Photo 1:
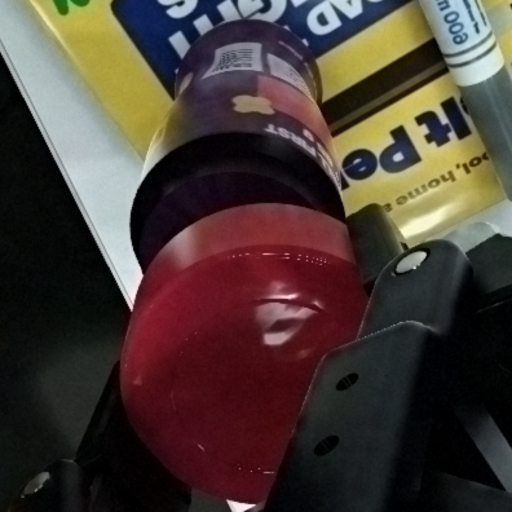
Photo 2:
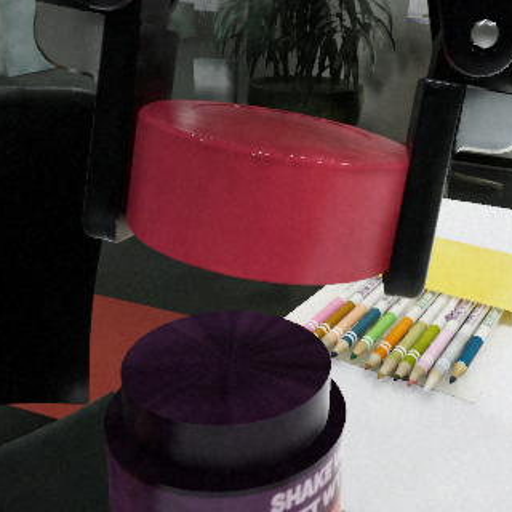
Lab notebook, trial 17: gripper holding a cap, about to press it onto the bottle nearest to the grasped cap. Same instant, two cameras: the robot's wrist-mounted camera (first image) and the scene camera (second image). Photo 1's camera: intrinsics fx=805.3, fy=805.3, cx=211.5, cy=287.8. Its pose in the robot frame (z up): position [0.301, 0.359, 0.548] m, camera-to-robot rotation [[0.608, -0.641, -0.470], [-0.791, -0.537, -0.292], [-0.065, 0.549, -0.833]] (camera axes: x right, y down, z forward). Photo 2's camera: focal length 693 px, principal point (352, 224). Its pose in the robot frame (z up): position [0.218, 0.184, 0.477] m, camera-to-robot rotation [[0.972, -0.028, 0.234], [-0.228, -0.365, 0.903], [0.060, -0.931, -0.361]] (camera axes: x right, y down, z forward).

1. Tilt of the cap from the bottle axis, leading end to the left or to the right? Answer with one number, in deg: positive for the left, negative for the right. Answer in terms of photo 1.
+2

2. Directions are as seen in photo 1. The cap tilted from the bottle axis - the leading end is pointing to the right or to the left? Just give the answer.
left

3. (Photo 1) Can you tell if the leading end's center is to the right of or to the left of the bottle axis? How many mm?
right, 6.8 mm

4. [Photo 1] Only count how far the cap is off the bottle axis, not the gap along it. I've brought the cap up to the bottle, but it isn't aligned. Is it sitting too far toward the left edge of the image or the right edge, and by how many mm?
The right edge, 6.8 mm

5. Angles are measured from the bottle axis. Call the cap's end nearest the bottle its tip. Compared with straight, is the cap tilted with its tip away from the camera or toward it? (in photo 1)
It's tilted with its tip away from the camera.

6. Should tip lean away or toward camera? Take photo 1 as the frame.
toward

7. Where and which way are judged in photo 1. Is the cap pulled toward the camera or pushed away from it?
pulled

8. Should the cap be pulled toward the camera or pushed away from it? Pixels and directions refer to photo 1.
pushed
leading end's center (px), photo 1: (266, 330)
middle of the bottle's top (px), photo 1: (235, 260)
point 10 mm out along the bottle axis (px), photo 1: (233, 285)
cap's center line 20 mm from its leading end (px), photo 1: (270, 387)
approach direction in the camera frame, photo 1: [0.07, -0.55, 0.83]
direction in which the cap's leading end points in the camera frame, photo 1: [0.02, -0.42, 0.91]
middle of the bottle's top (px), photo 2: (228, 360)
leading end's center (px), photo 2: (264, 233)
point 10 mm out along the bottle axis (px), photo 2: (228, 317)
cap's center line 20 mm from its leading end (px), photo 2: (281, 127)
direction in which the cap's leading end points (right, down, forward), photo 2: [-0.19, 0.94, 0.27]
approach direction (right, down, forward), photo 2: [-0.06, 0.93, 0.36]
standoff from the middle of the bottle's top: 29.3 mm
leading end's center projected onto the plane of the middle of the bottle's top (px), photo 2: (262, 367)
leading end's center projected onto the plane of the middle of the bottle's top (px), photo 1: (267, 249)
